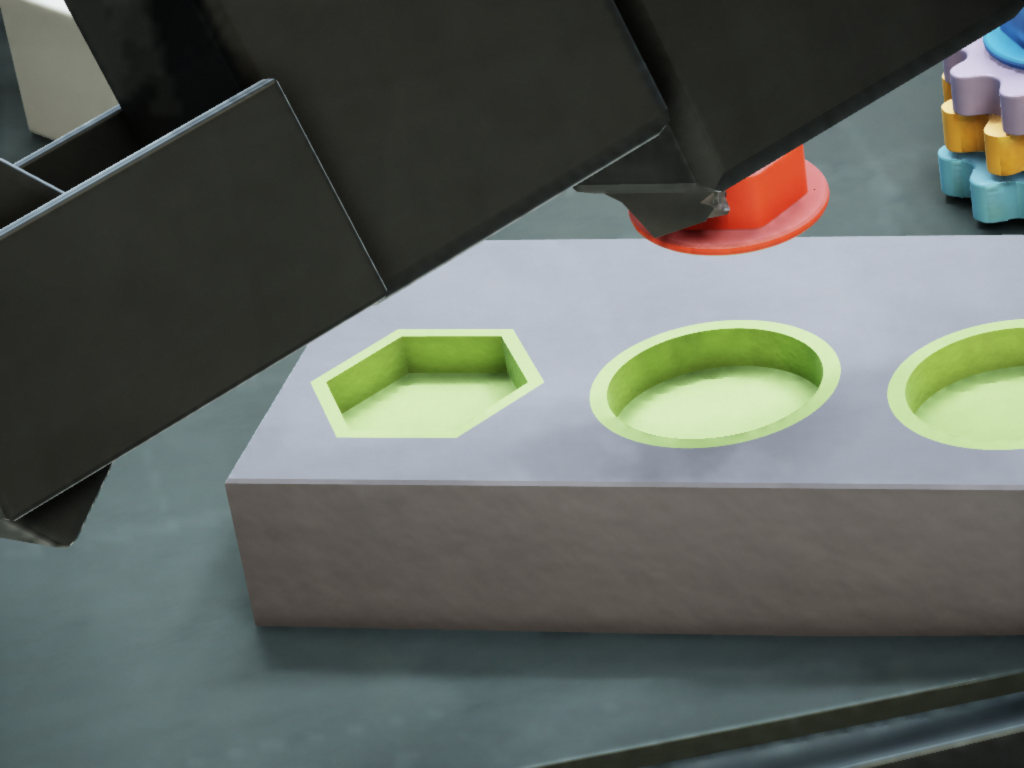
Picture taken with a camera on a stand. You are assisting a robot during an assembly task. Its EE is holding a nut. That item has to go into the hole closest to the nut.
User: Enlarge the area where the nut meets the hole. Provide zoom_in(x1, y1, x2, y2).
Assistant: zoom_in(510, 60, 980, 530)
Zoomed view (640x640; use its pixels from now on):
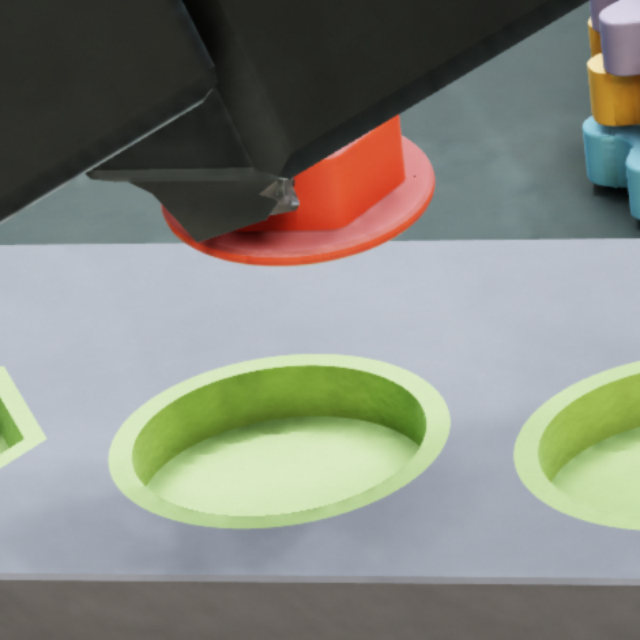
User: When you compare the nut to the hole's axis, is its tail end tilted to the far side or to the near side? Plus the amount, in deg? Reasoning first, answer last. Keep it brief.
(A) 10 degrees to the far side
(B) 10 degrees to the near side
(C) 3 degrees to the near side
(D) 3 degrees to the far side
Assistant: Bottom at [298, 199]
10 mm back along its center line: [291, 130]
If it were straight, that would be at [288, 129]
The difference has a component of 1.8 px to the near side
At about 3.54 px/mm, that's 1.8 / 3.54 = 0.5 mm
Its tail end leans asin(0.5 / 10) = 3° that way, so its bottom points to the far side
Answer: C
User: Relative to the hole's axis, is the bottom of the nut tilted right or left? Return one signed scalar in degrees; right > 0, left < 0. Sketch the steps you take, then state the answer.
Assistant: Bottom at [298, 199]
10 mm back along its center line: [291, 130]
If it were straight, that would be at [288, 129]
The difference has a component of 2.6 px right
At about 7.99 px/mm, that's 2.6 / 7.99 = 0.3 mm
Its tail end leans asin(0.3 / 10) = 2° that way, so its bottom points left
Answer: -2
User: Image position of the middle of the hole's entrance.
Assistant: [278, 439]
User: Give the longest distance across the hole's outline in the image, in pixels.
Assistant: 297 px
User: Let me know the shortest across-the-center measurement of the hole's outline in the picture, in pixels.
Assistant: 146 px
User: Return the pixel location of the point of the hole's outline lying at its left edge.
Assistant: [131, 460]
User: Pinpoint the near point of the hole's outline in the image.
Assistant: [288, 513]
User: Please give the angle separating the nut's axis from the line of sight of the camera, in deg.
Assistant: 60 degrees
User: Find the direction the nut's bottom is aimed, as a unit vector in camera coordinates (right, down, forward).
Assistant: [0.12, 0.84, 0.53]
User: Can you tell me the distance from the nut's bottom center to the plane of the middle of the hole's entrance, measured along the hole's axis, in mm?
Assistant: 34.1 mm
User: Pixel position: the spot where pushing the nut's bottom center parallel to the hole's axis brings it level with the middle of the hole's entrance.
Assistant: [331, 432]
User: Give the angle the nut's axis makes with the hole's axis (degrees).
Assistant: 3 degrees
